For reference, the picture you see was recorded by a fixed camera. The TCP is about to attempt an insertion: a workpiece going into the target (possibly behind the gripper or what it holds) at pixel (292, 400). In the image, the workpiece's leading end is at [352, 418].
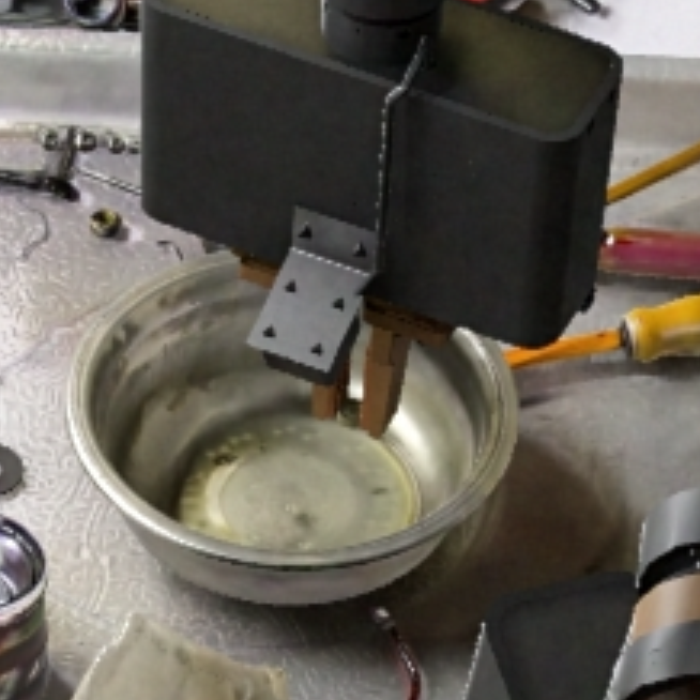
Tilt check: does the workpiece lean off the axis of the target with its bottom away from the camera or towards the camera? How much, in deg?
Hard to tell from this view: probably between 29 degrees towards and 4 degrees away. I'd look again from closer, or from another side.

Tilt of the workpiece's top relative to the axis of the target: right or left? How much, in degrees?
Hard to tell from this view: probably between 14 degrees left and 20 degrees right. A closer look or another angle would help.

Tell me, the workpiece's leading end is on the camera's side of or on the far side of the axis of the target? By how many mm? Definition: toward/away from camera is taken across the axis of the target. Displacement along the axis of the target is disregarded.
Camera's side, 9 mm

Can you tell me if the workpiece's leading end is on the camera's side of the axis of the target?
Yes
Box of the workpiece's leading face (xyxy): [336, 407, 368, 429]
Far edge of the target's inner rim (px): [303, 255]
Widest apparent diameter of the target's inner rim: 415 px
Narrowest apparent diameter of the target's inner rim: 292 px
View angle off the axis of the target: 45 degrees
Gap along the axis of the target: 3 mm
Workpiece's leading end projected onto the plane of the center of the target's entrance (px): [352, 424]
